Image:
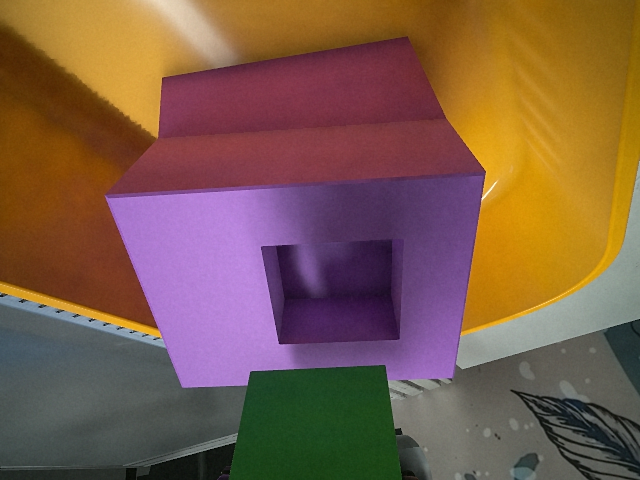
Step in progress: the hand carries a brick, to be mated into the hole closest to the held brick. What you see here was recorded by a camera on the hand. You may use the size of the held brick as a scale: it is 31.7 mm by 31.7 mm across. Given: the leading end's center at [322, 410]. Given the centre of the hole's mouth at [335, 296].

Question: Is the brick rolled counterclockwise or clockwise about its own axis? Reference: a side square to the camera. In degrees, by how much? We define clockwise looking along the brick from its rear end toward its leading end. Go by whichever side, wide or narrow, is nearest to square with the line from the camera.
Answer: Counterclockwise, 6 degrees
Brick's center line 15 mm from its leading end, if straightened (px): [322, 470]
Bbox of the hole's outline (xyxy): [260, 238, 403, 344]
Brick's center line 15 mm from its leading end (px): [322, 469]
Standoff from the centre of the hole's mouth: 1.82 cm
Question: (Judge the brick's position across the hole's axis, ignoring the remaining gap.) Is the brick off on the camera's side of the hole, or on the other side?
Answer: the other side
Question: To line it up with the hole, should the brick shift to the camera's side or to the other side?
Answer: the camera's side
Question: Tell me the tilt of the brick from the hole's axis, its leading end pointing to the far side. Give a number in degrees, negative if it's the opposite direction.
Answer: 1
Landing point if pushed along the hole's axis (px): [323, 353]
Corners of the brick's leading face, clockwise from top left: [249, 370], [385, 364], [386, 444], [270, 448]
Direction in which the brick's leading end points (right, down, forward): [0.02, -0.54, 0.84]
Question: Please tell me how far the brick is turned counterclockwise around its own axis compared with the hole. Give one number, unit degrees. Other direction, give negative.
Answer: 1
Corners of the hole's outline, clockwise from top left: [260, 246], [403, 238], [399, 339], [278, 344]
